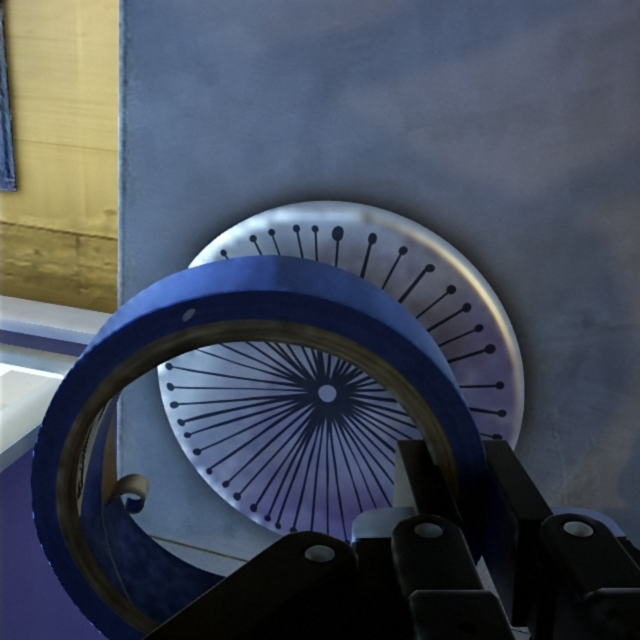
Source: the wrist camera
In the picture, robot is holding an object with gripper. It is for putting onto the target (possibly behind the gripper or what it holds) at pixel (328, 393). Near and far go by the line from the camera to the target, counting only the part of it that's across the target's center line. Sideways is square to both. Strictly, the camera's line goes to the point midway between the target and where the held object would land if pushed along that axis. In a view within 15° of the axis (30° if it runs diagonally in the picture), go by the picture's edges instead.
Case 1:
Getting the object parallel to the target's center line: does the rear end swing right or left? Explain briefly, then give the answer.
Leading end at (267, 450)
20 mm back along its center line: (262, 499)
If it were straight, that would be at (237, 496)
The difference has a component of 22.7 px right
At about 4.75 px/mm, that's 22.7 / 4.75 = 4.8 mm
Its rear end leans asin(4.8 / 20) = 14° that way, so its leading end points left
So: left
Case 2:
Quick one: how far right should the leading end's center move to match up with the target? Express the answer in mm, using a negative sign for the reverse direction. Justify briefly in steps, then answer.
Leading end at (267, 450), target at (328, 393)
Gap along the axis ≈ 34.9 mm
Pushed straight on, it lands at (306, 390)
Its miss has a component of 20.4 px left
Scale that way ≈ 3.6 px/mm
Offset = 20.4 / 3.6 = 5.7 mm
So: 5.7
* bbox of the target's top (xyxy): [157, 209, 521, 552]
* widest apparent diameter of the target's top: 377 px
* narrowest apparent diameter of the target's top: 333 px
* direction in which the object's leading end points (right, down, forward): [-0.02, -0.34, 0.94]
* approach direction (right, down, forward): [0.25, -0.32, 0.91]
